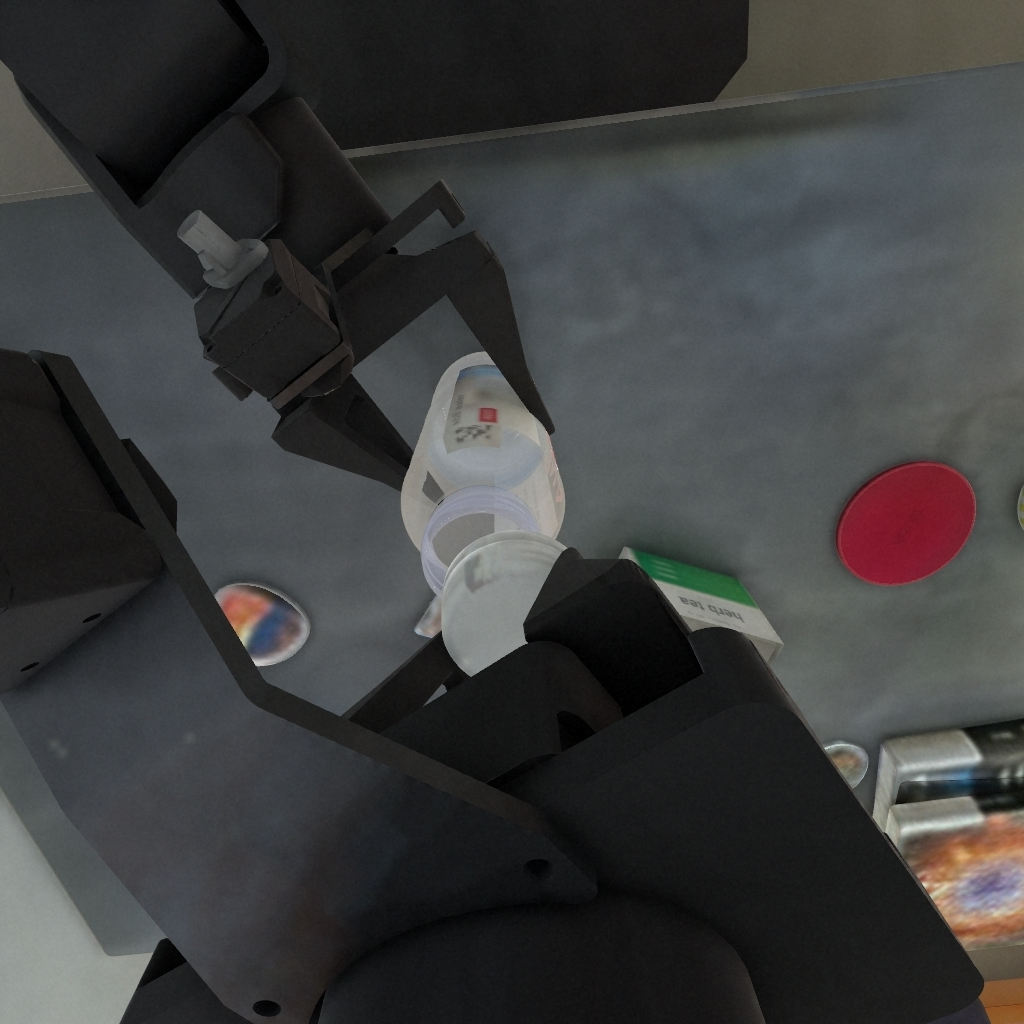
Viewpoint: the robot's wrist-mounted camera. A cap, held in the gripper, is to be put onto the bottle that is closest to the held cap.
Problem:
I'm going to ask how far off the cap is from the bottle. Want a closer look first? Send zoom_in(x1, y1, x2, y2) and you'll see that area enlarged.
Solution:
zoom_in(380, 450, 650, 720)
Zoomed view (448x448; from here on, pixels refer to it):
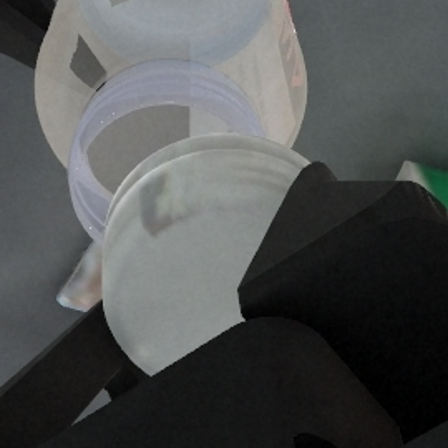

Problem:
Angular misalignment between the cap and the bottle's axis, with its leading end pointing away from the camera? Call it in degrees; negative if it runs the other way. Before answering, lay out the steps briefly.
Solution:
Leading end at (224, 236)
20 mm back along its center line: (227, 303)
If it were straight, that would be at (228, 303)
The difference has a component of 0.2 px away from the camera
At about 5.26 px/mm, that's 0.2 / 5.26 = 0.0 mm
Its back end leans asin(0.0 / 20) = 0° that way
Final answer: 0

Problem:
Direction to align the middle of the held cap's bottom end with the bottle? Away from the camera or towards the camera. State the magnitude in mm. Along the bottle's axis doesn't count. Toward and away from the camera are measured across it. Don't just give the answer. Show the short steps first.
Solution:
Leading end at (224, 236), bottle at (168, 188)
Gap along the axis ≈ 4.0 mm
Pushed straight on, it lands at (223, 224)
Its miss has a component of 37.0 px away from the camera
Scale that way ≈ 4.9 px/mm
Offset = 37.0 / 4.9 = 7.6 mm
Final answer: towards, 7.6 mm
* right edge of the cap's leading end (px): (343, 234)
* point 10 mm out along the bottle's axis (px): (168, 217)
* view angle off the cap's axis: 32°
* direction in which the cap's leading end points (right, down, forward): [-0.02, -0.41, 0.91]
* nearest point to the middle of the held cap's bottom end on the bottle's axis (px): (168, 199)
